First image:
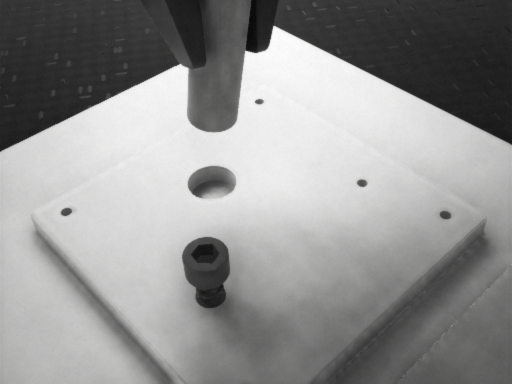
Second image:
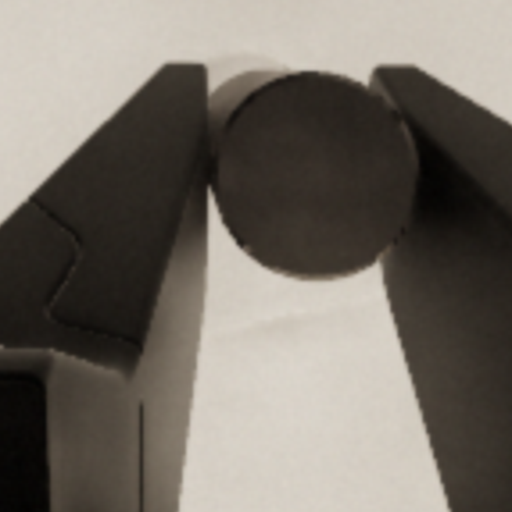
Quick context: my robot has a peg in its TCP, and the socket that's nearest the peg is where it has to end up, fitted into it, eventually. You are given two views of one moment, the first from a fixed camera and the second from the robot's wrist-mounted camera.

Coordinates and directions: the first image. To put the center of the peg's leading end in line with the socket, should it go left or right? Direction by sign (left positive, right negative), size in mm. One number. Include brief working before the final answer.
Leading end at x=212, y=115, socket at x=212, y=181
Gap along the axis ≈ 30.0 mm
Pushed straight in, it lands at x=218, y=183
Its miss has a component of 6.5 px right
Scale that way ≈ 2.82 px/mm
Offset = 6.5 / 2.82 = 2.3 mm
Answer: 2.3
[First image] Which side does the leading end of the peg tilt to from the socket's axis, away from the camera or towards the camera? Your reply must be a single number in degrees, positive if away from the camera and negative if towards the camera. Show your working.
If it were straight, the peg would be seen about 53° from end-on
It's seen about 47° from end-on
Its rear end leans 53 - 47 = 6° towards the camera, so its leading end points away from the camera
Answer: 6
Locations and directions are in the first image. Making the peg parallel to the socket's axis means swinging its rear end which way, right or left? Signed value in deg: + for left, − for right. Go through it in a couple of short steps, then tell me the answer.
Leading end at x=212, y=115
30 mm back along its center line: x=218, y=37
If it were straight, that would be at x=203, y=31
The difference has a component of 13.2 px right
At about 3.54 px/mm, that's 13.2 / 3.54 = 3.7 mm
Its rear end leans asin(3.7 / 30) = 7° that way, so its leading end points left
Answer: 7
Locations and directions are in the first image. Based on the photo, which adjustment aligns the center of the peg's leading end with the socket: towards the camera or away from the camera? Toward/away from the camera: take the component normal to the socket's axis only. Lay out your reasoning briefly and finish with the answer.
The first image: leading end at x=212, y=115, socket at x=212, y=181
The second image: leading end at x=263, y=136, socket at x=243, y=106
Let g be the gap along the axis, d the offset away from the first image's camera, and s the offset to the right in the first image
s ≈ 2.3 mm
In the first image it looks 21.0 mm out along the axis: 0.73 g + 0.68 d - 0.01 s = 21.0
In the second image it looks 0.0 mm across the axis (right is positive): -0.86 d - 0.52 s = 0.0
Solving: g = 30.1 mm, d = -1.4 mm
Answer: Away
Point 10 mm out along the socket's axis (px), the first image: x=209, y=160
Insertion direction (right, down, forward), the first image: [0.03, 0.72, 0.70]
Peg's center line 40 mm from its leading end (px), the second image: x=302, y=165
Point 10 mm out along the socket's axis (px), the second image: x=252, y=120
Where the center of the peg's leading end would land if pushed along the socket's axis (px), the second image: x=232, y=92
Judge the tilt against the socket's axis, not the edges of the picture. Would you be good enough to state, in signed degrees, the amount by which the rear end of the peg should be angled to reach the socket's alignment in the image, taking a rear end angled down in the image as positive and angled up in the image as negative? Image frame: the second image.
+9°
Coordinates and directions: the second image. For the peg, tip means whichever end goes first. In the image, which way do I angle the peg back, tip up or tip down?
Tip up
